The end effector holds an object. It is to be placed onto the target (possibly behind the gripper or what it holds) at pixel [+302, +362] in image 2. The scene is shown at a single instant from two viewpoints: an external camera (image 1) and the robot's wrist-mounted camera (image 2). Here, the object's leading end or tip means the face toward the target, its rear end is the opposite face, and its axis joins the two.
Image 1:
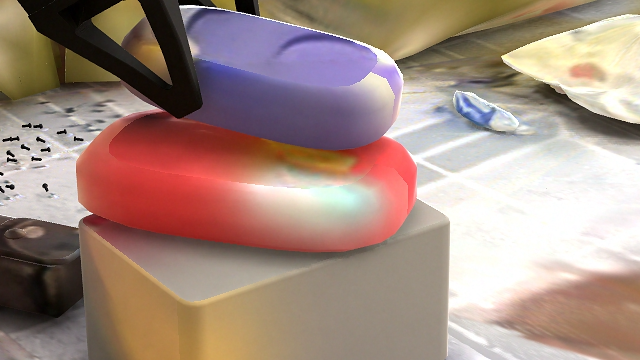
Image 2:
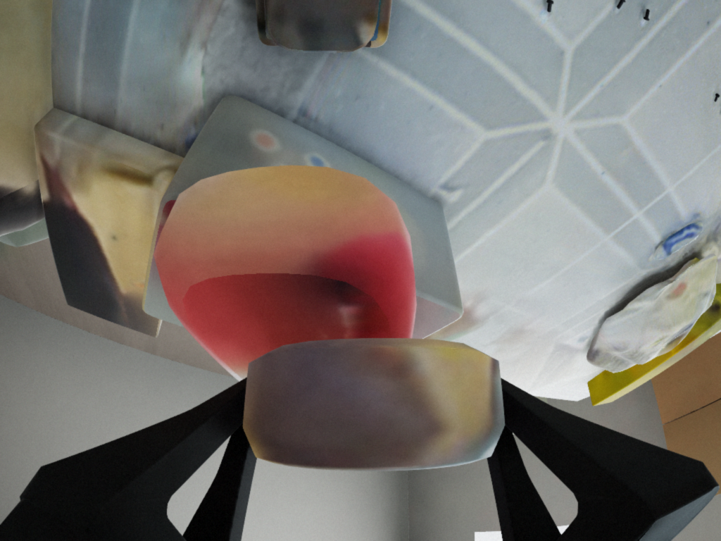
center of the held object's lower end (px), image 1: (256, 102)
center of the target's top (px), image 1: (243, 147)
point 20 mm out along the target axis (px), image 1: (242, 106)
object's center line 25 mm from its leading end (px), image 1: (261, 52)
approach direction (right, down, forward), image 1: [0.01, 0.91, 0.42]
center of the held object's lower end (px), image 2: (371, 385)
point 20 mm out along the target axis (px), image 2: (298, 410)
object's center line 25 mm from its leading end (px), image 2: (371, 452)
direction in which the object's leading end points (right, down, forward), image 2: [0.01, -0.87, 0.48]
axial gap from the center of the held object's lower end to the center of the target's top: 11 mm
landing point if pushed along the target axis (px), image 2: (371, 359)
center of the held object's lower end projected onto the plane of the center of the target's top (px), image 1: (256, 123)
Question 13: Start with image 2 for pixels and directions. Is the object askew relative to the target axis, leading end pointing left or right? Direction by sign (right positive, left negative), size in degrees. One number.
0
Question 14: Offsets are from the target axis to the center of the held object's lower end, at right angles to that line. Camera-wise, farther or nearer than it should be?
Nearer
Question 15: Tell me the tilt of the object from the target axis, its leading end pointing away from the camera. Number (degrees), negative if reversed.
-7
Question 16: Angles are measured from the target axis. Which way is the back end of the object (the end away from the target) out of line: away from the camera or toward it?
Away from the camera
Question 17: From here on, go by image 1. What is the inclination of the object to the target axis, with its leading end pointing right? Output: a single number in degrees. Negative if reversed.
-7
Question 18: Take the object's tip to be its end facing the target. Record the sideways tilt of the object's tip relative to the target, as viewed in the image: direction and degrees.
Left, 7°
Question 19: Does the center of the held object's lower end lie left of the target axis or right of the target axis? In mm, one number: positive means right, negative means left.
6
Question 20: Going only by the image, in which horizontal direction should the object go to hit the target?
Leftward
